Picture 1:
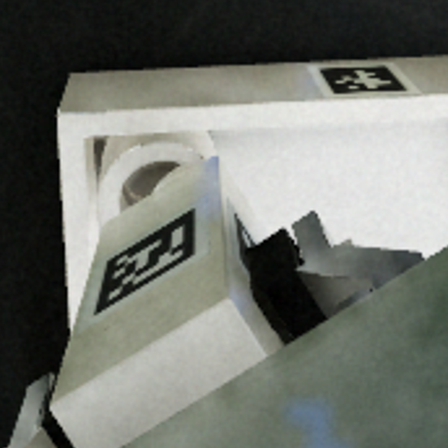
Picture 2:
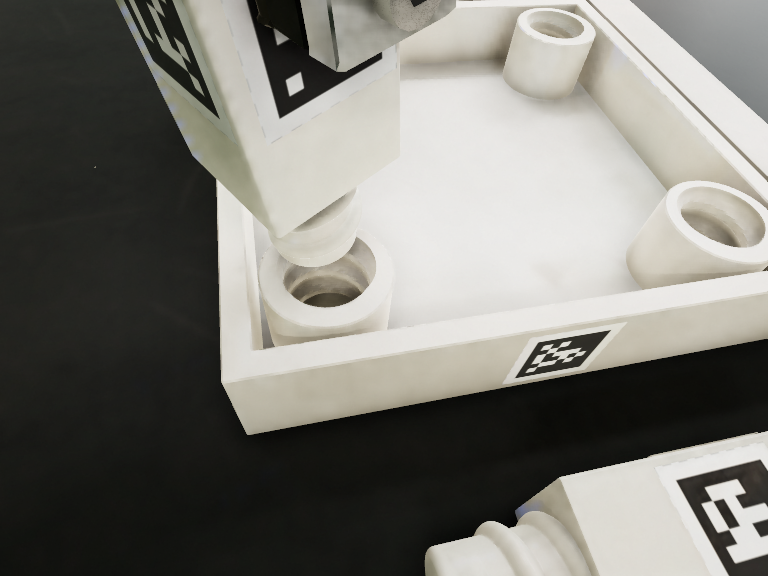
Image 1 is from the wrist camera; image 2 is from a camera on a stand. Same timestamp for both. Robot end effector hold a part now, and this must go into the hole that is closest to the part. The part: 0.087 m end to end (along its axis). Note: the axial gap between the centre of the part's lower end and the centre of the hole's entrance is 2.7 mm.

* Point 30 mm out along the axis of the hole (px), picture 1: (167, 271)
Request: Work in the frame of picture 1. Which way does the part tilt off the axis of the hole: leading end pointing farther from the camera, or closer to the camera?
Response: Farther
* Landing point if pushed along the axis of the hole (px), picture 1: (194, 195)
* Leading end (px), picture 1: (195, 200)
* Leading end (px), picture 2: (316, 235)
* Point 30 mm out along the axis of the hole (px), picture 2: (323, 166)
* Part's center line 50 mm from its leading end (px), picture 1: (194, 302)
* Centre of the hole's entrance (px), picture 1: (165, 202)
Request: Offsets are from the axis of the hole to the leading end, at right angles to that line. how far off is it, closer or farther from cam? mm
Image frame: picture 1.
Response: closer, 1.3 mm
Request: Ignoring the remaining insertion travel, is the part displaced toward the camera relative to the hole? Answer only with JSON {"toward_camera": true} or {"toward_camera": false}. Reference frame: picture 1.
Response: {"toward_camera": true}
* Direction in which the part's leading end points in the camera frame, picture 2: [0.04, 0.52, 0.85]
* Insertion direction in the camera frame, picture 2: [-0.07, 0.59, 0.80]
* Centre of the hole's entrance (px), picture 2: (327, 266)
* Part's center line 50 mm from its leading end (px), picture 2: (265, 36)
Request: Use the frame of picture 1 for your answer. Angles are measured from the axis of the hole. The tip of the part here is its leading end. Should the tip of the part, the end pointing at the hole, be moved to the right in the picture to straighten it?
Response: No
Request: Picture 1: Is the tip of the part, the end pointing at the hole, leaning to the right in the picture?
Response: Yes
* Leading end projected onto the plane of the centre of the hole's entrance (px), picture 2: (316, 242)
